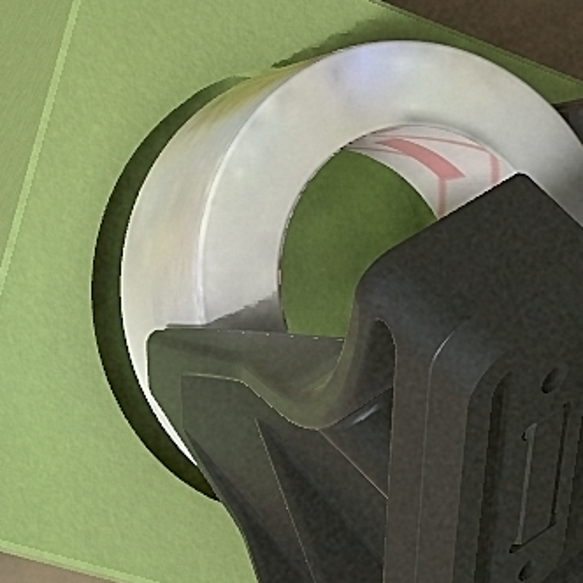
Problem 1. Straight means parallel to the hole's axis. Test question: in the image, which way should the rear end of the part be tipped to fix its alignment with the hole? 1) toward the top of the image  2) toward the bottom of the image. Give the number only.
2
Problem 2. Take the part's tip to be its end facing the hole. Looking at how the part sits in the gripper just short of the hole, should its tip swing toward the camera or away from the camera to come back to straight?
Its tip should swing 3.0° toward the camera.
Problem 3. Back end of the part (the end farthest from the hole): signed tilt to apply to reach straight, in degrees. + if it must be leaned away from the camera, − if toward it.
3.0°
